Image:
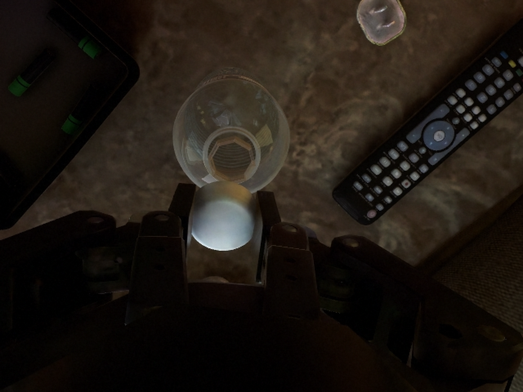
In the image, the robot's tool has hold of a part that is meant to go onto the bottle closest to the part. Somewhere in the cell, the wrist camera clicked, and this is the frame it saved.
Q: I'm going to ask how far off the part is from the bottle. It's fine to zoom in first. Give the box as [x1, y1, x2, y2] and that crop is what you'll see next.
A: [140, 110, 300, 270]
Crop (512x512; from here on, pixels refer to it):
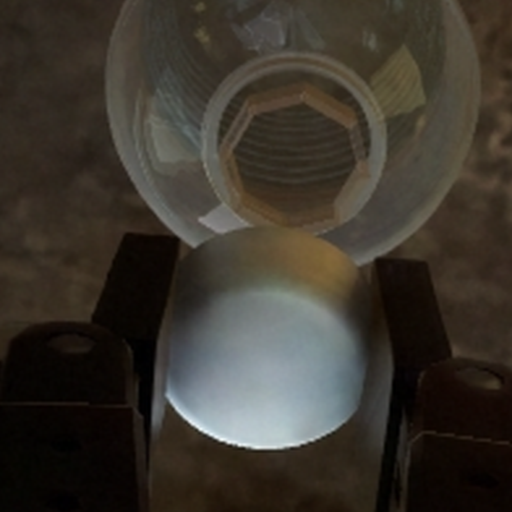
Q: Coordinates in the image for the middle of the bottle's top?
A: [295, 167]
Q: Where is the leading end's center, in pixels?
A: [268, 317]
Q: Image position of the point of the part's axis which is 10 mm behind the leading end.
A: [265, 365]
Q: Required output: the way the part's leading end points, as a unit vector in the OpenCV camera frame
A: [-0.03, -0.54, 0.84]
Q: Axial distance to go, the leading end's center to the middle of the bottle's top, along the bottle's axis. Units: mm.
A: Can't tell exactly from nearly end-on: roughly 15 to 37 mm. A side view would help.
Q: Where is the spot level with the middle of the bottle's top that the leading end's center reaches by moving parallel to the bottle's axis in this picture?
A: [271, 242]
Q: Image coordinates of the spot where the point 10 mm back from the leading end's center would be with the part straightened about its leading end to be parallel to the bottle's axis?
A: [267, 346]
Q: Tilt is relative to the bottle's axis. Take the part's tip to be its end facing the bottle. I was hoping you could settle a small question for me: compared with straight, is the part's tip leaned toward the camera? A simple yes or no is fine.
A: Yes
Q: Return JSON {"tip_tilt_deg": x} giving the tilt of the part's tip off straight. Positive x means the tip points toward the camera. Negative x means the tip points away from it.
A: {"tip_tilt_deg": 14}
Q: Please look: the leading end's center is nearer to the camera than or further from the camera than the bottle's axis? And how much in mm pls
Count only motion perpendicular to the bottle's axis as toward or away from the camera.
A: further, 11 mm
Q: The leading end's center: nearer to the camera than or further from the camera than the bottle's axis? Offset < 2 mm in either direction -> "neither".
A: further
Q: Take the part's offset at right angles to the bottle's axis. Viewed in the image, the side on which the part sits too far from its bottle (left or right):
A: Left
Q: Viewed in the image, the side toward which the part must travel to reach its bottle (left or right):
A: Right
